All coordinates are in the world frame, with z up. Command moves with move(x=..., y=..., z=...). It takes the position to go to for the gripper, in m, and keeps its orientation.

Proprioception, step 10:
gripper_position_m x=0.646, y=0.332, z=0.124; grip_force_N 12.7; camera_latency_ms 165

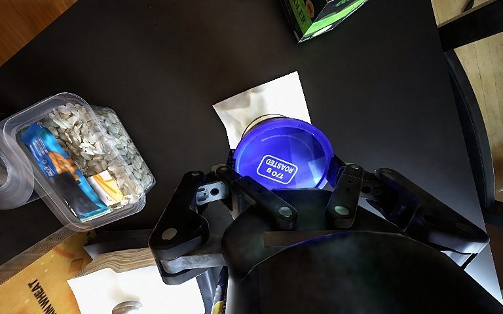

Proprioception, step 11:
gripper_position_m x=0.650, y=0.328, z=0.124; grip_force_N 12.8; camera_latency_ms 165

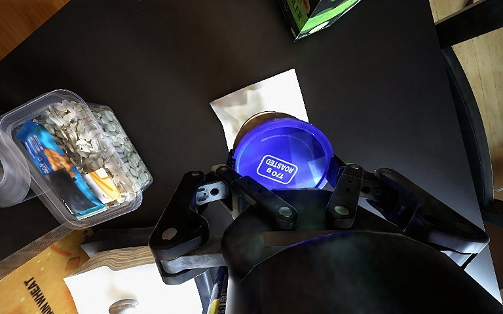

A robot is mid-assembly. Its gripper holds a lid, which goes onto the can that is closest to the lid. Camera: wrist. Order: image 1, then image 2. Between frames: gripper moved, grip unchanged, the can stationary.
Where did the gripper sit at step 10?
x=0.646, y=0.332, z=0.124

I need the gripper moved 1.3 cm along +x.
move(x=0.663, y=0.328, z=0.124)
